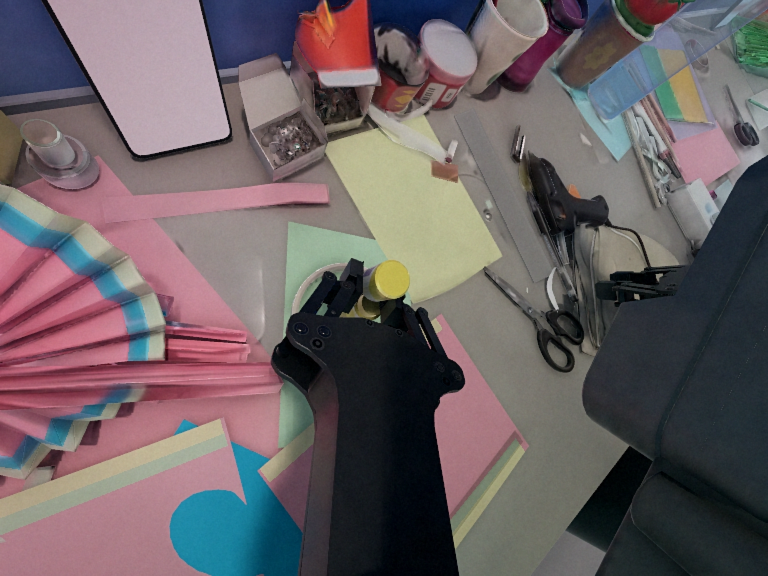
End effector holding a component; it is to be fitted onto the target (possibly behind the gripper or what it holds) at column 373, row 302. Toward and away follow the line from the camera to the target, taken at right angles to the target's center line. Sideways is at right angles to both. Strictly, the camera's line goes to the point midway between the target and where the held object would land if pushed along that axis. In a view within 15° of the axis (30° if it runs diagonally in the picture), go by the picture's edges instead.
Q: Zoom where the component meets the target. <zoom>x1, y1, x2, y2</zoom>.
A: <zoom>330, 230, 430, 330</zoom>
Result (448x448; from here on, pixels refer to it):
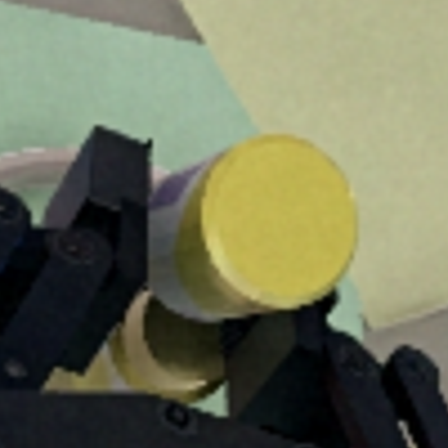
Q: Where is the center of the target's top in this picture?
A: [196, 326]
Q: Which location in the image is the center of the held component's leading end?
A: [206, 242]
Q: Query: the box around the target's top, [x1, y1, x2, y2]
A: [142, 271, 249, 383]
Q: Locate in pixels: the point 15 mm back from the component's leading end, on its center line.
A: [254, 228]
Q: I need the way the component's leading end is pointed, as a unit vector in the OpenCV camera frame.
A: [-0.42, 0.11, 0.90]
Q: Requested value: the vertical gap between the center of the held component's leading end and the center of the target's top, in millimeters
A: 16.5
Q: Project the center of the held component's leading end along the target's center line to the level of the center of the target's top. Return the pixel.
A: [166, 267]
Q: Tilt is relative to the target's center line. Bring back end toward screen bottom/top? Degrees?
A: Toward screen top, 6°
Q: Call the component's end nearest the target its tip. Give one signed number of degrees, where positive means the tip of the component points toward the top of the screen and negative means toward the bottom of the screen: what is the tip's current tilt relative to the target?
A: 6
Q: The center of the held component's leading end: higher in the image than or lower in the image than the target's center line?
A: higher
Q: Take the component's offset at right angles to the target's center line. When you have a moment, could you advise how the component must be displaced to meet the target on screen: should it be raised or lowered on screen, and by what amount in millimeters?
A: Lowered, 9.5 mm
